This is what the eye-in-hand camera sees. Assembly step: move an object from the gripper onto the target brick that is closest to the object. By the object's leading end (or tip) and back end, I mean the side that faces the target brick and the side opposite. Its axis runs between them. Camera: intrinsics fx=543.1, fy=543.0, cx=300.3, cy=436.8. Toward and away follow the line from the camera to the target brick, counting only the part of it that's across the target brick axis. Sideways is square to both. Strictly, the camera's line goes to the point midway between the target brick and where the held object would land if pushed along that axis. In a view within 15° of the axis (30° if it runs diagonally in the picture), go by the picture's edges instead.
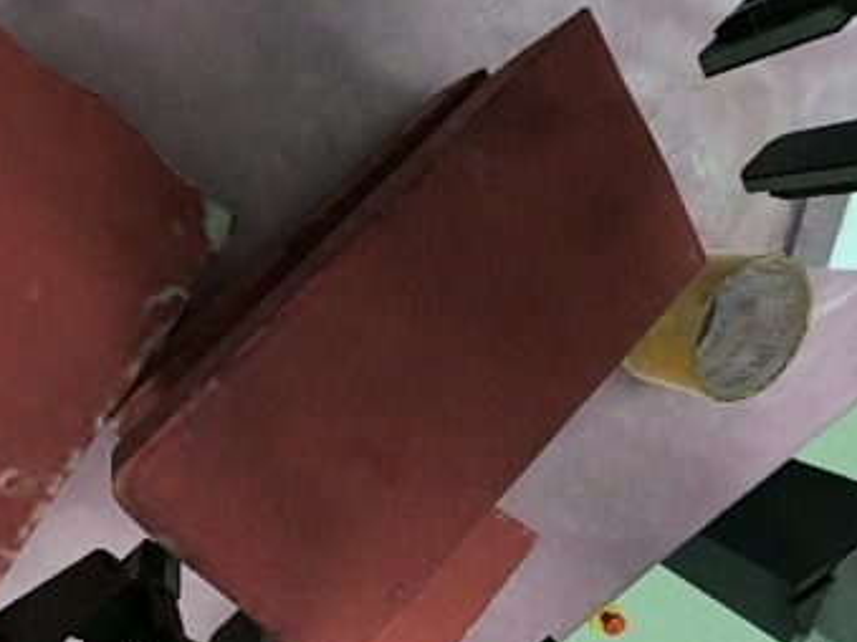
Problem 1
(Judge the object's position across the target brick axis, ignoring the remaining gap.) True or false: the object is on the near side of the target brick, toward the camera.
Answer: False
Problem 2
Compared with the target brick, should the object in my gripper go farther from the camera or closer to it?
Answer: It should go closer to the camera.
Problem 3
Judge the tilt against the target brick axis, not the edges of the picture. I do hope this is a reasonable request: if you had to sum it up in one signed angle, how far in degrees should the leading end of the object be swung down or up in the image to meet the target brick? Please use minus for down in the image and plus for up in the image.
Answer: +11°
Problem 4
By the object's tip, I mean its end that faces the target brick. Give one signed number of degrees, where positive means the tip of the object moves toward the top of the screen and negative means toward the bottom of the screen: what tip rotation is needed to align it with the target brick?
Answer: 11
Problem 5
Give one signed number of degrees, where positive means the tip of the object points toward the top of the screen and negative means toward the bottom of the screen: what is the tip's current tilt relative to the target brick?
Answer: -11
